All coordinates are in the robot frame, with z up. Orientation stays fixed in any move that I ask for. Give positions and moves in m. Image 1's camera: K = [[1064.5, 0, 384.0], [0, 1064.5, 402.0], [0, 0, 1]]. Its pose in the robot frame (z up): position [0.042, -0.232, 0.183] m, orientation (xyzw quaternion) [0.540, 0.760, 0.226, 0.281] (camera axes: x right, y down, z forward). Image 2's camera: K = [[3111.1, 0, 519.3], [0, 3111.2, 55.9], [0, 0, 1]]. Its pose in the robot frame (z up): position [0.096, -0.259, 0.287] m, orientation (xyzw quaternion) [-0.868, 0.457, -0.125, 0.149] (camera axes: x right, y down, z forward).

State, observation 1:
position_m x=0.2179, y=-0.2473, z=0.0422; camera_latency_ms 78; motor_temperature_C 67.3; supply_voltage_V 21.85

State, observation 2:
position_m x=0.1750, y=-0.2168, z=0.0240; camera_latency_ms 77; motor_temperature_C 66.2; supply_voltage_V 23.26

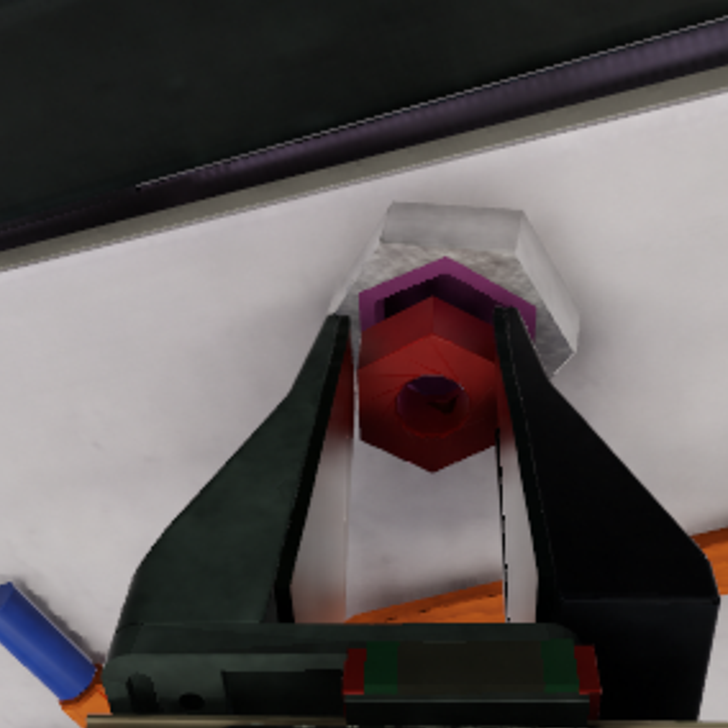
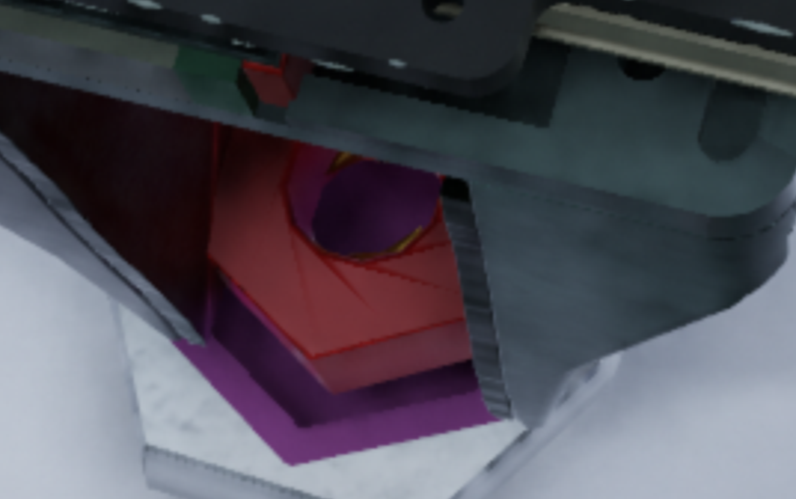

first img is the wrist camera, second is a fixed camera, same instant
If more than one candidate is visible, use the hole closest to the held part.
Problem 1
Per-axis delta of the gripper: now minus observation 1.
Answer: x=-0.0429, y=0.0305, z=-0.0182

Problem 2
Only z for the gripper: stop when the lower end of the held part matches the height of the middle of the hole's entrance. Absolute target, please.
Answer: x=0.1750, y=-0.2168, z=0.0185

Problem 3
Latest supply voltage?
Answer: 23.26 V

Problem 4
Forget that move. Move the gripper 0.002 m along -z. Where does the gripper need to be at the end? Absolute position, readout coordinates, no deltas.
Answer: x=0.1750, y=-0.2168, z=0.0220
